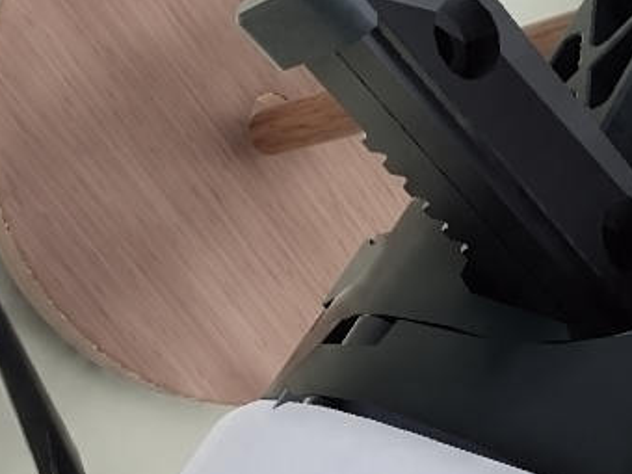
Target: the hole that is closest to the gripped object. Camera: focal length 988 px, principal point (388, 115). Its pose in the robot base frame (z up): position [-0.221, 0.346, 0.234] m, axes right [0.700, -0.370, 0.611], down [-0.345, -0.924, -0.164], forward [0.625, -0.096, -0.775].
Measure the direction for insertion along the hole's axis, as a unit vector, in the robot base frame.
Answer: [0.00, 0.00, -1.00]

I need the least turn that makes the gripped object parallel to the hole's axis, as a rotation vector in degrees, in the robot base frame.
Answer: [0, 1, 0]

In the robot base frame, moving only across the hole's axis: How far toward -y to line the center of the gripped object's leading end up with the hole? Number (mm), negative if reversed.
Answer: -2.5

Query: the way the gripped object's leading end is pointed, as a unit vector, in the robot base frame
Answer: [0.02, 0.00, -1.00]

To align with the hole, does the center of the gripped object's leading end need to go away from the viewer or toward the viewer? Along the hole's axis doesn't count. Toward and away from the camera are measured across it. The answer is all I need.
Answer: away

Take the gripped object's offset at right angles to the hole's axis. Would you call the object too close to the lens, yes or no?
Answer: Yes

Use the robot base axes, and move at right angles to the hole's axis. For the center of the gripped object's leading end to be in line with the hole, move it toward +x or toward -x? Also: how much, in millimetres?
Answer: +x, 8.6 mm

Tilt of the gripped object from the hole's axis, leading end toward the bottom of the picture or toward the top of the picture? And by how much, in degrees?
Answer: 0°

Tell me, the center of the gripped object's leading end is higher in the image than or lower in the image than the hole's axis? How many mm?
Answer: lower, 3.5 mm

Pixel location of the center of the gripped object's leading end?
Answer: (268, 132)

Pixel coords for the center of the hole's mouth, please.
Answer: (273, 116)

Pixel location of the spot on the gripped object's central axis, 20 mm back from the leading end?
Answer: (311, 120)

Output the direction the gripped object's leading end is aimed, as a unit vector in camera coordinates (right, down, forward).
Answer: [-0.60, 0.15, 0.79]

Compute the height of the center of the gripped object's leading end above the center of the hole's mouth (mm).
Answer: 8.3 mm

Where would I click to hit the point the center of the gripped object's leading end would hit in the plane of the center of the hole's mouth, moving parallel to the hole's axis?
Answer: (251, 137)

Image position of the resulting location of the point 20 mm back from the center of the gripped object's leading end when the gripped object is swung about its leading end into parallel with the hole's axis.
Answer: (312, 119)
